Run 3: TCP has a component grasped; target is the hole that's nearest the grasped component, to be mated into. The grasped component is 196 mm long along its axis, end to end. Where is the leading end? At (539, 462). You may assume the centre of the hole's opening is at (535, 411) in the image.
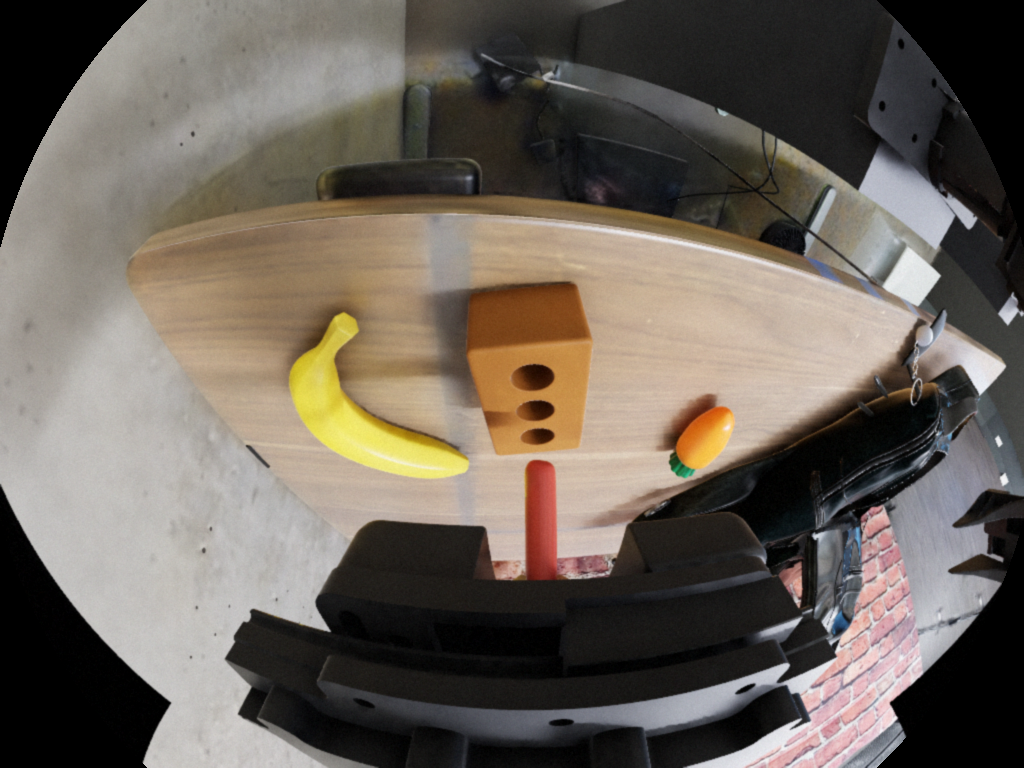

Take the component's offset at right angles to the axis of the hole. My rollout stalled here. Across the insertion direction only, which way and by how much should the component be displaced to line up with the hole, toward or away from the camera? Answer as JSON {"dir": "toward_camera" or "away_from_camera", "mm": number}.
{"dir": "toward_camera", "mm": 4.4}
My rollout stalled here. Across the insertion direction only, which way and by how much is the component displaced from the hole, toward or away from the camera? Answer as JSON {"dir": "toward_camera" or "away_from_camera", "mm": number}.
{"dir": "away_from_camera", "mm": 4.4}
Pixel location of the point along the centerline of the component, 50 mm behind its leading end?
(532, 563)
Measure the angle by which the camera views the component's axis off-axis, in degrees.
63.9°
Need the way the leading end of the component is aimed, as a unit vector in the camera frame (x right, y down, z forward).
[0.09, -0.78, 0.62]
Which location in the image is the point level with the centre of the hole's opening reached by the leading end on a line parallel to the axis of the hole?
(535, 415)
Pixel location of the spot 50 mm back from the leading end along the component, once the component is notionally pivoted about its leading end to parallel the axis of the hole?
(548, 563)
